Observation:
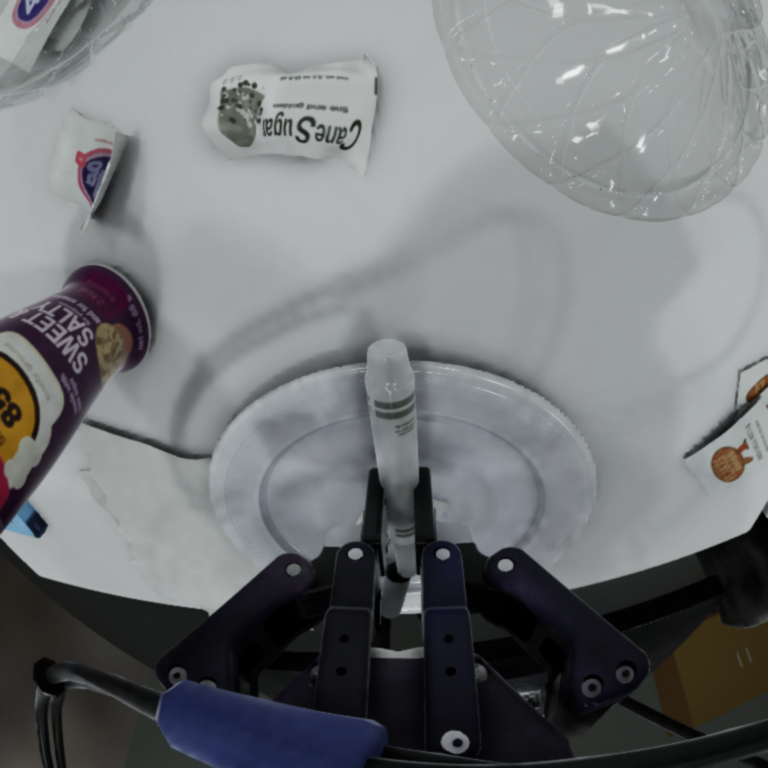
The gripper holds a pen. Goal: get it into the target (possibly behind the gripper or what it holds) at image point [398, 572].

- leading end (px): x=407, y=568
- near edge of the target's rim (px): x=396, y=582
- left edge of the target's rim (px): x=386, y=569
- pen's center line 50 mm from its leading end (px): x=402, y=513
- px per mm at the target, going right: 1.9
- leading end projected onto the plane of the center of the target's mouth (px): x=404, y=581

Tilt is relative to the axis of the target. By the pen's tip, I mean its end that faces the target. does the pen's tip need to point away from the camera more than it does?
no

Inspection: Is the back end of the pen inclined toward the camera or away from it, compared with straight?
The back end is inclined 8° toward the camera.

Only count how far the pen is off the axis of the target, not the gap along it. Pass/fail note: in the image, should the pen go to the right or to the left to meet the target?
To the left

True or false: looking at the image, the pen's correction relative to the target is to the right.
False

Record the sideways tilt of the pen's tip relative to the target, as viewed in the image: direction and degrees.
Right, 9°

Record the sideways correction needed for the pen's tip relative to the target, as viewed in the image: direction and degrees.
Left, 9°

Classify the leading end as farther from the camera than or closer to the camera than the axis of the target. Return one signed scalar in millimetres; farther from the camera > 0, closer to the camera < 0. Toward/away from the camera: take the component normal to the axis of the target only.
-5.2

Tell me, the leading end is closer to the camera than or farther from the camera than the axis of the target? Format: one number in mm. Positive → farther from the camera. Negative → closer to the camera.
-5.2
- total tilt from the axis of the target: 12 degrees
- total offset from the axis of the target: 6.6 mm
